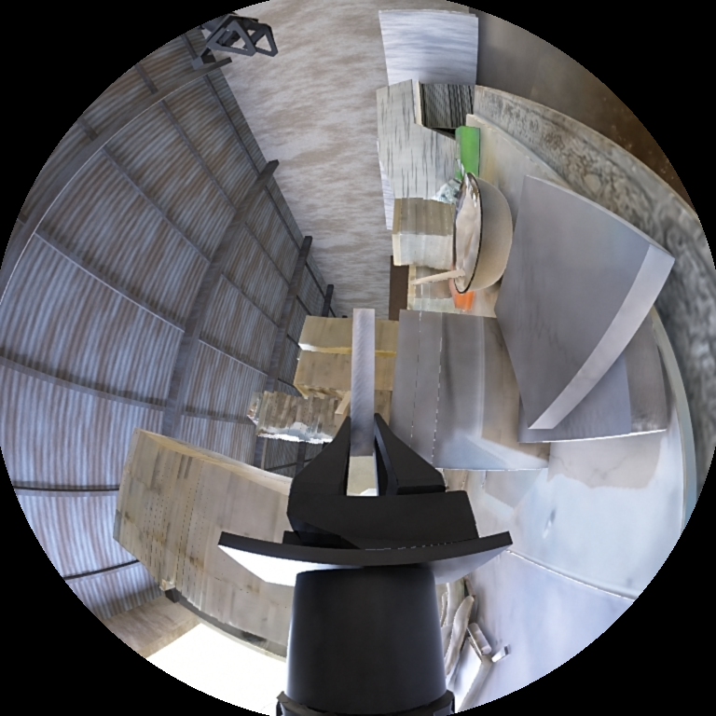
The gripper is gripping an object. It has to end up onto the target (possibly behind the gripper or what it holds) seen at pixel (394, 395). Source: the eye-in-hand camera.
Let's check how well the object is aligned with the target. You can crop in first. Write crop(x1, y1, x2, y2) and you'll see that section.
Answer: crop(260, 210, 570, 520)
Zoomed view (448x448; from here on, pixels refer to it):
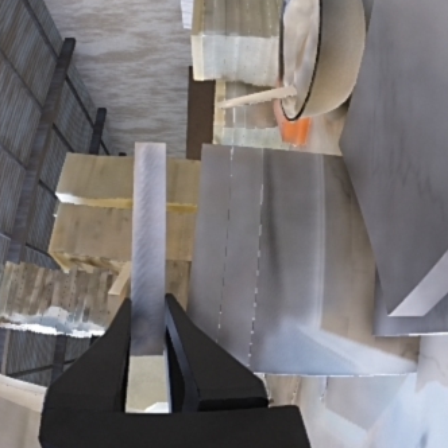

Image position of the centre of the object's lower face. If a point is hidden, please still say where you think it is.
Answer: (157, 256)

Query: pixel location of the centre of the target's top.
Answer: (193, 268)

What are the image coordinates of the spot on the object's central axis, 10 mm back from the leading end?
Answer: (140, 256)

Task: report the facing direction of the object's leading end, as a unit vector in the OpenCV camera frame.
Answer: [1.00, 0.03, 0.02]

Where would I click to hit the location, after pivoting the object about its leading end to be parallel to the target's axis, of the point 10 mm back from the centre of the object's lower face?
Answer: (141, 254)

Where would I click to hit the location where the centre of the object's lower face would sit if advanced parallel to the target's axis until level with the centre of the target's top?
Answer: (194, 259)

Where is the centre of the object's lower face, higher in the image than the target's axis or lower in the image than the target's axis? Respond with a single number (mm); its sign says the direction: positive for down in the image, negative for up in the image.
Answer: -5

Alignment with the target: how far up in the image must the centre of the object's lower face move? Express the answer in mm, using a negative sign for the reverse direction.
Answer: -5

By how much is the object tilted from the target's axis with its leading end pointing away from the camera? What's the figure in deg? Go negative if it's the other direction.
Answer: +11

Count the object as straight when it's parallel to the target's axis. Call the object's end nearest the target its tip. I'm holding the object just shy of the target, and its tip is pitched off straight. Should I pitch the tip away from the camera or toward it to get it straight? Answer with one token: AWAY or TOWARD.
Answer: TOWARD

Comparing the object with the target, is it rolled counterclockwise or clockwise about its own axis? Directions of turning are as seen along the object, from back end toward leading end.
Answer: Clockwise

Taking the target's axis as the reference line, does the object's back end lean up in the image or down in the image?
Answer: Down

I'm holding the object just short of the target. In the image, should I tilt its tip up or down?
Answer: Down
